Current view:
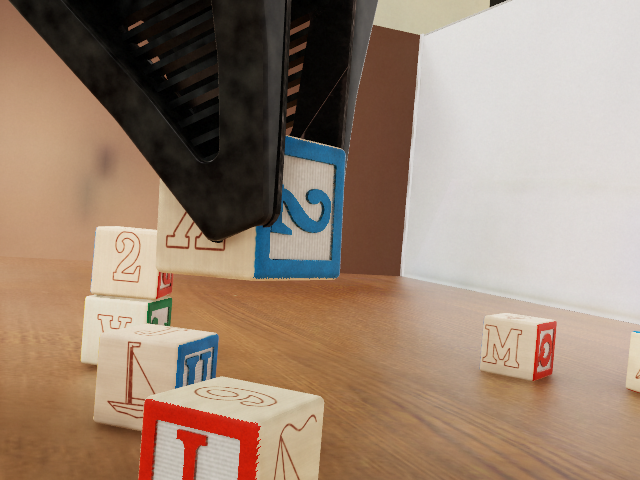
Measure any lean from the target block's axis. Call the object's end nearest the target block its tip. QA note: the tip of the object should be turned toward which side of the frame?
Left
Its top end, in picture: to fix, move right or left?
right
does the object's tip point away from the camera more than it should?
no
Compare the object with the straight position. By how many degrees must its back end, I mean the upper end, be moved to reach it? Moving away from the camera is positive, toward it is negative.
-2°
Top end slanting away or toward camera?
away
